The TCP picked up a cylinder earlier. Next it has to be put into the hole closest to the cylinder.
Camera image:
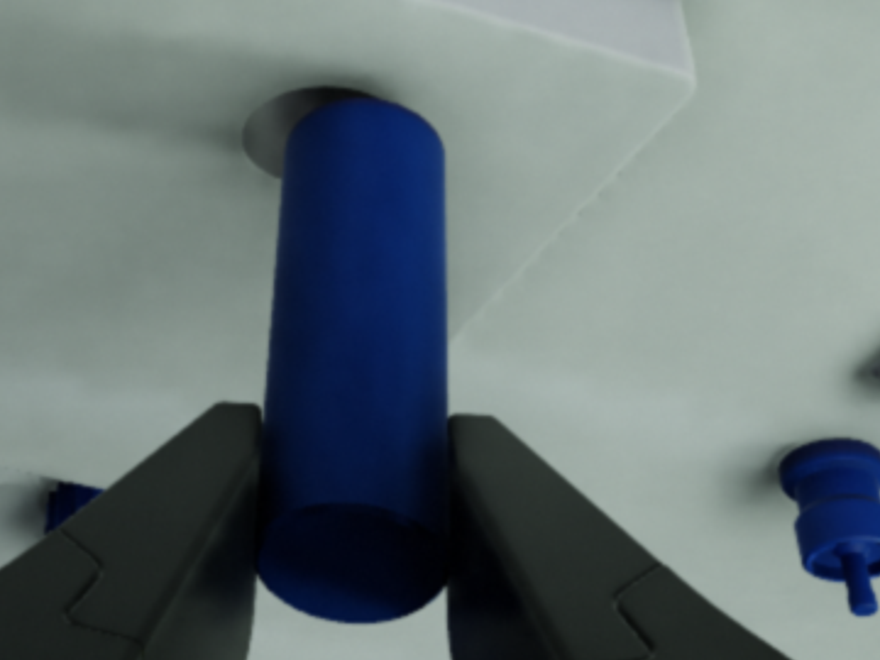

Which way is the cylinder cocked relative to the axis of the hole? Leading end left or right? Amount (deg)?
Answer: 3.9° right
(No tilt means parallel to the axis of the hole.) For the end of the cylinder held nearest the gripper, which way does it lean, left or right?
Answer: left
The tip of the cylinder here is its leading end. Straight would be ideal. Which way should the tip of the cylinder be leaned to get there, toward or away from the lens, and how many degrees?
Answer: Toward the lens, 9.9°
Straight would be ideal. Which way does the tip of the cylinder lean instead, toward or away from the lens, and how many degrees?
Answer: Away from the lens, 9.9°
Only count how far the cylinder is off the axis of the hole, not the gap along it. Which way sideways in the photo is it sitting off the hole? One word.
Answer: right
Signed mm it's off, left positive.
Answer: -4.1 mm
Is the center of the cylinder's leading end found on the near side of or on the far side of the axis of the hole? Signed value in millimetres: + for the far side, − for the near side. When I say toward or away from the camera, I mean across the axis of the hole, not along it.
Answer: -3.2
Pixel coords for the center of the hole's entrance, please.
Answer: (323, 138)
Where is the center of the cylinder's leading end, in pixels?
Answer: (364, 154)
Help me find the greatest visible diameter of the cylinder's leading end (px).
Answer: 161
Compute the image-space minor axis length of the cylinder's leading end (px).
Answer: 116
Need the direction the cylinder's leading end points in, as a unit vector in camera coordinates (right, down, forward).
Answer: [0.13, -0.61, 0.78]
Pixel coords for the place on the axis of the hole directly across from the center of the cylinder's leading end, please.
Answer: (324, 174)
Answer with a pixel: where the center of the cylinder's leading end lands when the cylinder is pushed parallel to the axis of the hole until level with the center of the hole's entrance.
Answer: (362, 117)
